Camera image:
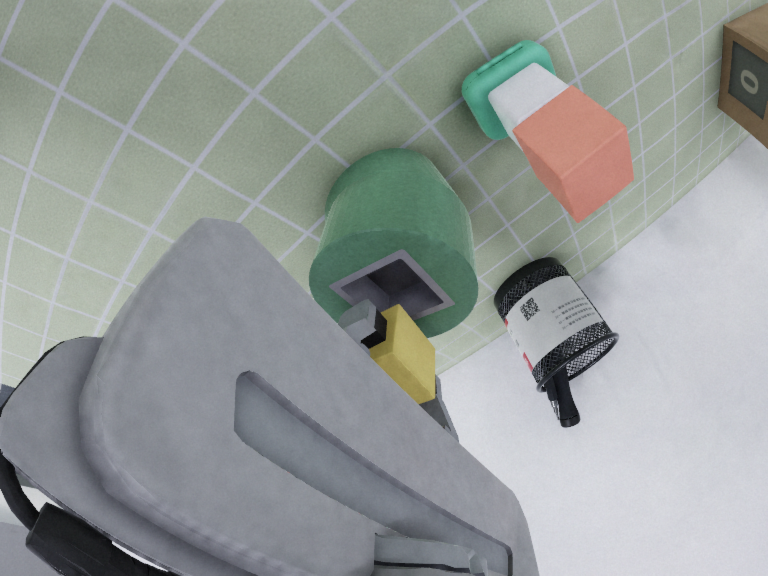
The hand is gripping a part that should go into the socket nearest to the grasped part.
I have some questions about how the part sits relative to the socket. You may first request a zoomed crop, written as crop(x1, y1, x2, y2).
crop(270, 210, 460, 400)
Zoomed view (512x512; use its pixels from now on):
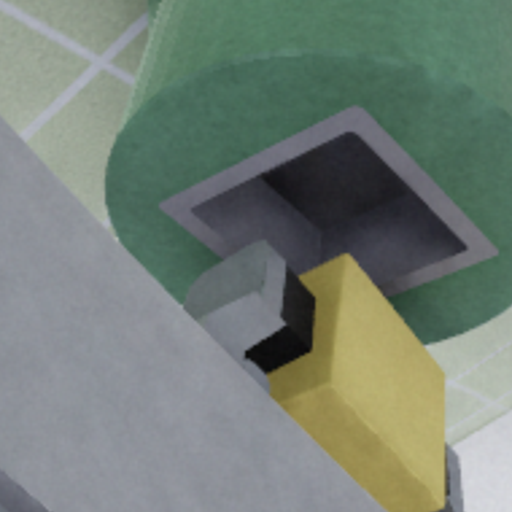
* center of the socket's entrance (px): (329, 229)
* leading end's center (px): (322, 348)
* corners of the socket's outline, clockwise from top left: (187, 209), (352, 128), (470, 249), (311, 311)
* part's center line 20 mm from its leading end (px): (308, 425)
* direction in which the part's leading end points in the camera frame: [0.13, -0.56, 0.82]
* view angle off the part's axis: 43 deg
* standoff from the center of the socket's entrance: 8.6 mm
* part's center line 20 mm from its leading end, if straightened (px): (312, 442)
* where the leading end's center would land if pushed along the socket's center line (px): (326, 311)
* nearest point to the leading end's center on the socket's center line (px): (325, 268)

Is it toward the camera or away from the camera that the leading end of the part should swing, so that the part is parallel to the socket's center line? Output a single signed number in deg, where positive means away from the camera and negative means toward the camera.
-14

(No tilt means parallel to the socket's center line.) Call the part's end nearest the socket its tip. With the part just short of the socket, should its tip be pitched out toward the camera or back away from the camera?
Out toward the camera

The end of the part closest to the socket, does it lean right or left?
It leans right.

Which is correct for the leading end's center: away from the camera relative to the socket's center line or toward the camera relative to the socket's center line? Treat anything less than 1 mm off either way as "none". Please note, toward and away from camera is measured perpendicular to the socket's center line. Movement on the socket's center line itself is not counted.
away

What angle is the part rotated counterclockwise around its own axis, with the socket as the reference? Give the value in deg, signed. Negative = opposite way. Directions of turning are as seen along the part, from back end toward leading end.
-1
